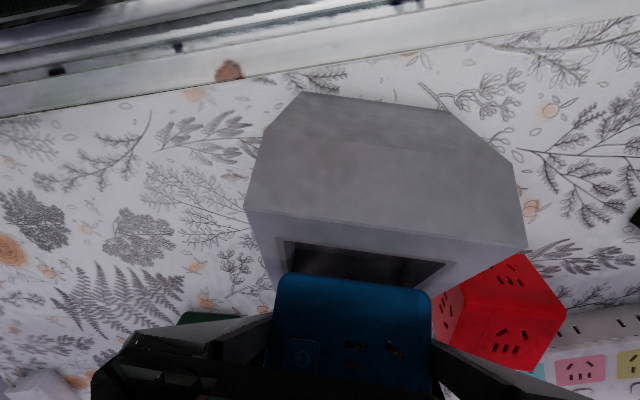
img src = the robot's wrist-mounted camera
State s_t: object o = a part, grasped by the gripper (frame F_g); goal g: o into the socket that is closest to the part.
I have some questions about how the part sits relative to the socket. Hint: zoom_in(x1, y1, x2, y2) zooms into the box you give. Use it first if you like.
zoom_in(210, 100, 510, 400)
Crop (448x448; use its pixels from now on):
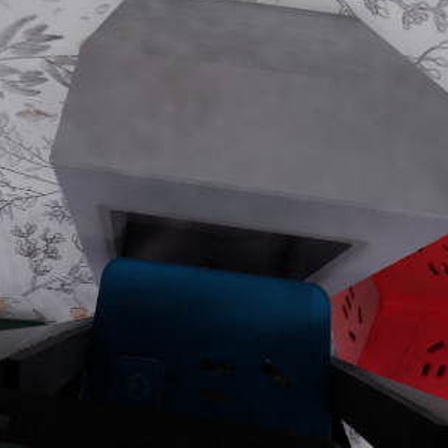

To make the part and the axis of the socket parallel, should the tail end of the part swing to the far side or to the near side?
Near side

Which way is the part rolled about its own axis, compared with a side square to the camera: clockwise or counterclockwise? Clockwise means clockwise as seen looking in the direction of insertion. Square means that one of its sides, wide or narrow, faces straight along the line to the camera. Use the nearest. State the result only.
Clockwise

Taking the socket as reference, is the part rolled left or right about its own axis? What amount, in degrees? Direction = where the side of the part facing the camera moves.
Left, 3°

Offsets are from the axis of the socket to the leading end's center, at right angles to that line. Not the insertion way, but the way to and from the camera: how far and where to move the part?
2.7 mm closer to the camera

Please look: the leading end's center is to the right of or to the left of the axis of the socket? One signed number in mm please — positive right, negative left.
-0.9

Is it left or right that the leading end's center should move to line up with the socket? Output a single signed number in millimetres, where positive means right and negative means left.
0.9

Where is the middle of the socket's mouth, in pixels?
(214, 258)

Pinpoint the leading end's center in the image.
(209, 279)

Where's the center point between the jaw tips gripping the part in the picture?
(201, 357)

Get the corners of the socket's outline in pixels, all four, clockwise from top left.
(109, 209), (355, 244), (286, 293), (118, 268)

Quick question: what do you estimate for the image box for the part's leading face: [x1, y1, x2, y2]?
[110, 254, 326, 297]

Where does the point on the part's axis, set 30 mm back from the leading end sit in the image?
(199, 383)

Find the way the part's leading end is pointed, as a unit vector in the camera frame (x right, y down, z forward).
[0.14, -0.93, 0.35]

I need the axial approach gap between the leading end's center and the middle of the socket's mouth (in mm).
6.0 mm

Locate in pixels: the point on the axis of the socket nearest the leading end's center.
(212, 277)

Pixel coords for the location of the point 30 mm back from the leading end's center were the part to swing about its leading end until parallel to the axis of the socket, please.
(200, 384)
